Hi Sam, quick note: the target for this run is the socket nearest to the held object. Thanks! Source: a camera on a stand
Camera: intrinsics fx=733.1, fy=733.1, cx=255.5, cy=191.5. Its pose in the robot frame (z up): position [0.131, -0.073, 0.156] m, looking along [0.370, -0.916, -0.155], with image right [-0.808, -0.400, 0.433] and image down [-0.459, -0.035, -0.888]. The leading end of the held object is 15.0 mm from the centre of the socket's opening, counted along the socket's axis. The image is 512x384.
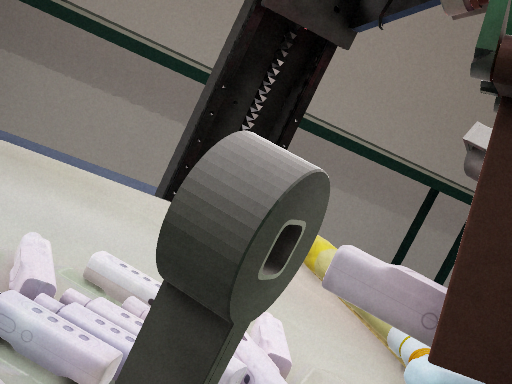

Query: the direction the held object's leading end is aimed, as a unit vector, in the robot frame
[1.00, 0.00, -0.03]

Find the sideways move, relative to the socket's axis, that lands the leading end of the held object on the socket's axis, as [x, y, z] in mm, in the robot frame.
[0.0, 0.0, -3.8]

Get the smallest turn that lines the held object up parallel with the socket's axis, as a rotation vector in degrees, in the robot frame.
[0, -2, 0]

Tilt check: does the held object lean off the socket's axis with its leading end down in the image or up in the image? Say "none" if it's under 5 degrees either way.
none

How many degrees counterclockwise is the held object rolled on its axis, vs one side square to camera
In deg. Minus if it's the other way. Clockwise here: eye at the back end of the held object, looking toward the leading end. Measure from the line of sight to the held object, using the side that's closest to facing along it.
9

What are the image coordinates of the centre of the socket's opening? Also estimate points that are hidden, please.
(282, 249)

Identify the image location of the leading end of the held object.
(334, 264)

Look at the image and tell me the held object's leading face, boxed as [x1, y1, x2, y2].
[319, 243, 349, 286]

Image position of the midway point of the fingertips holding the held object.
(482, 354)

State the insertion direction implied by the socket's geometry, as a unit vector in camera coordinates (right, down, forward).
[-0.81, -0.46, 0.37]

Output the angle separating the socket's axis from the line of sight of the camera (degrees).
72 degrees

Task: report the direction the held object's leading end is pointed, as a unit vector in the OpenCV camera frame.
[-0.82, -0.43, 0.37]

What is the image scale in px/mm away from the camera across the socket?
1.1

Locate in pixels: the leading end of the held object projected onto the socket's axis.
(328, 276)

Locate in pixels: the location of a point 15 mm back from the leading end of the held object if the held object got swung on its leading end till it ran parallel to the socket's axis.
(383, 293)

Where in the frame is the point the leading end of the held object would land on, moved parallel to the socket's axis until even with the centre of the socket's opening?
(288, 237)
